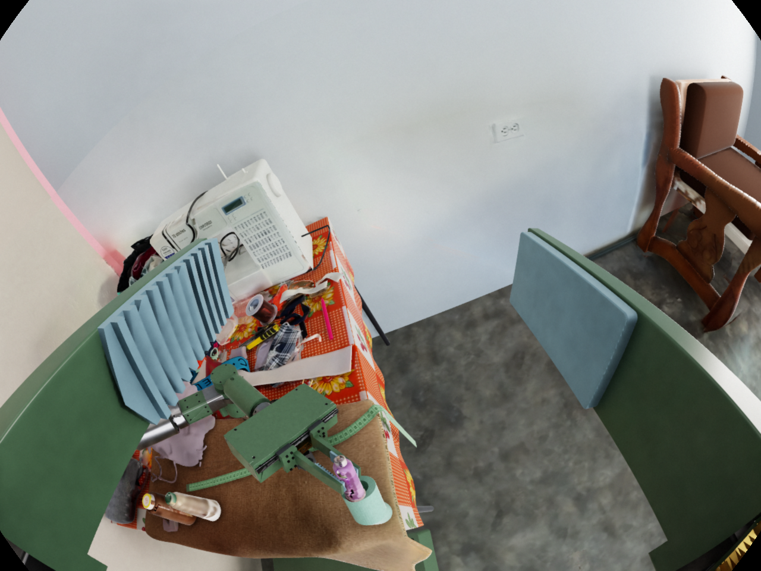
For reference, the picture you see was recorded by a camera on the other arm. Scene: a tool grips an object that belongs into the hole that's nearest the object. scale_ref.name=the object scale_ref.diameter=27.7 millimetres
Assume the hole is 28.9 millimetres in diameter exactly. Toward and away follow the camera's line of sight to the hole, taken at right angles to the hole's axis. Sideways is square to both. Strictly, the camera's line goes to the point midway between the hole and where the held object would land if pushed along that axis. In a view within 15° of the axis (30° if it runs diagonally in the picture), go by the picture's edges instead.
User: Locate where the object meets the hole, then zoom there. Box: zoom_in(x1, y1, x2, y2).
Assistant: zoom_in(310, 440, 410, 540)
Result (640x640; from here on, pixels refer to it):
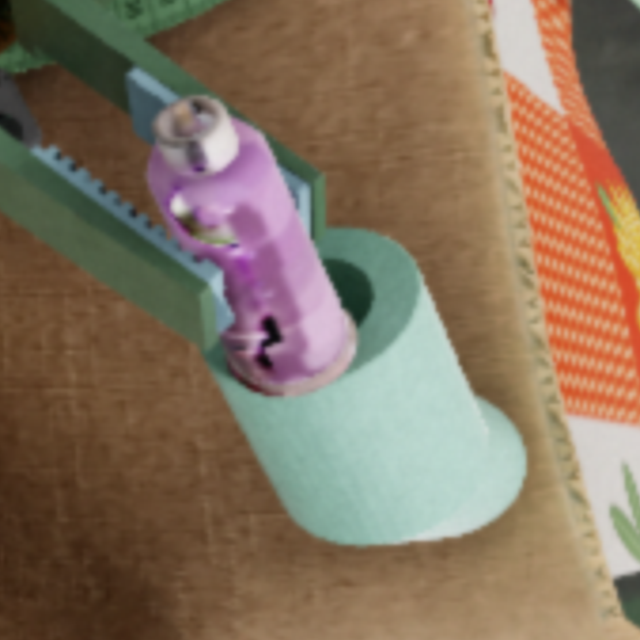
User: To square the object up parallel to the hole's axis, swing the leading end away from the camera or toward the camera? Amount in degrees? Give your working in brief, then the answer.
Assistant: Leading end at (293, 349)
50 mm back along its center line: (224, 188)
If it were straight, that would be at (214, 184)
The difference has a component of 6.5 px toward the camera
At about 3.24 px/mm, that's 6.5 / 3.24 = 2.0 mm
Its tail end leans asin(2.0 / 50) = 2° that way, so its leading end points away from the camera
Answer: 2 degrees toward
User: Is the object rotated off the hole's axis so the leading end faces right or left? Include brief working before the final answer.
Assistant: Leading end at (293, 349)
50 mm back along its center line: (224, 188)
If it were straight, that would be at (214, 184)
The difference has a component of 8.0 px right
At about 5.2 px/mm, that's 8.0 / 5.2 = 1.5 mm
Its tail end leans asin(1.5 / 50) = 2° that way, so its leading end points left
Answer: Left
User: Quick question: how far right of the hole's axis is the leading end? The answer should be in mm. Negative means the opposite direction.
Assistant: -6.7
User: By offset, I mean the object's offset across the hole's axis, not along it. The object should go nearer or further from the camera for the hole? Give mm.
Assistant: Further, 12.5 mm.
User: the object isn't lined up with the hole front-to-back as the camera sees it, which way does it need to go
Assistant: back, away from the camera
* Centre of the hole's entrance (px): (307, 305)
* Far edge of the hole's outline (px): (287, 265)
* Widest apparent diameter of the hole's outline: 136 px
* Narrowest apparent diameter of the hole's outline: 90 px
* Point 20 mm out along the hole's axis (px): (278, 243)
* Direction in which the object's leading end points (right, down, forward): [0.22, 0.96, 0.19]
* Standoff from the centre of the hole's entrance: 1.4 mm
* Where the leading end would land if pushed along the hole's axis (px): (295, 353)
